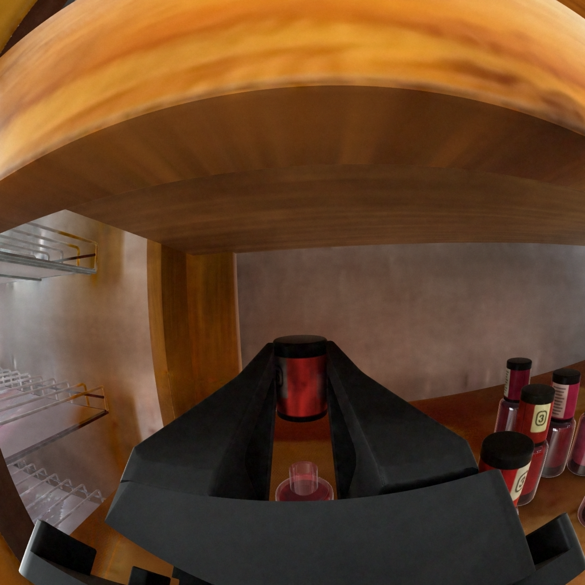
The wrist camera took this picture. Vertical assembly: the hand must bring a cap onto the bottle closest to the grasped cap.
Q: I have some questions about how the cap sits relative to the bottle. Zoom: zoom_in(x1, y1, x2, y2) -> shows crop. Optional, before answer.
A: zoom_in(170, 310, 380, 520)
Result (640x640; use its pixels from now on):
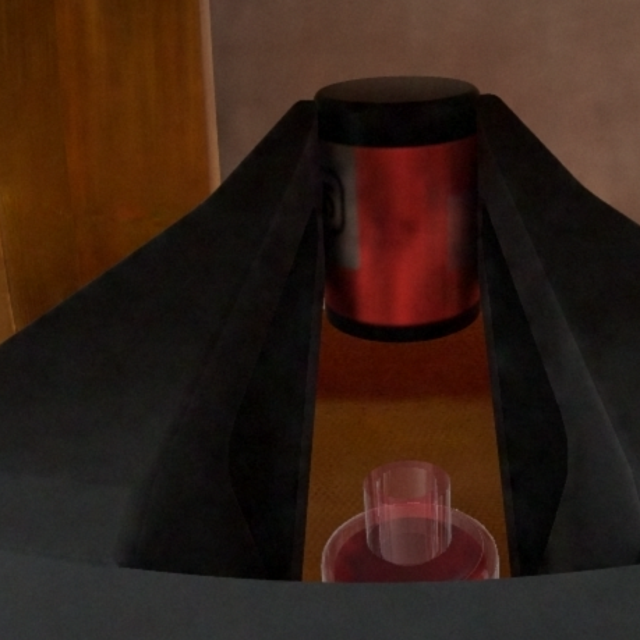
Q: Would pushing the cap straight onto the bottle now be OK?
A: Yes. It's lined up and straight, so slide it straight on.
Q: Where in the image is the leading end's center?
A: (402, 308)
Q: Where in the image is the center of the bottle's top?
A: (406, 482)
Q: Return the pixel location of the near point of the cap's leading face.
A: (404, 342)
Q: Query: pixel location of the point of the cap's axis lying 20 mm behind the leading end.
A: (399, 173)
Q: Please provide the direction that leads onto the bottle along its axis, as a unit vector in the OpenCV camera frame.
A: [0.05, 1.00, -0.02]
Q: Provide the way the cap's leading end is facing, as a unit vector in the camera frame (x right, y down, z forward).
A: [0.03, 1.00, 0.01]
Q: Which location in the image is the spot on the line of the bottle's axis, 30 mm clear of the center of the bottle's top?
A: (399, 308)
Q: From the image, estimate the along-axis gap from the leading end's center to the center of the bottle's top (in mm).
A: 30.1
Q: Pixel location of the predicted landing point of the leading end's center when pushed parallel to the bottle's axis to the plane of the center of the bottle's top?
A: (410, 483)
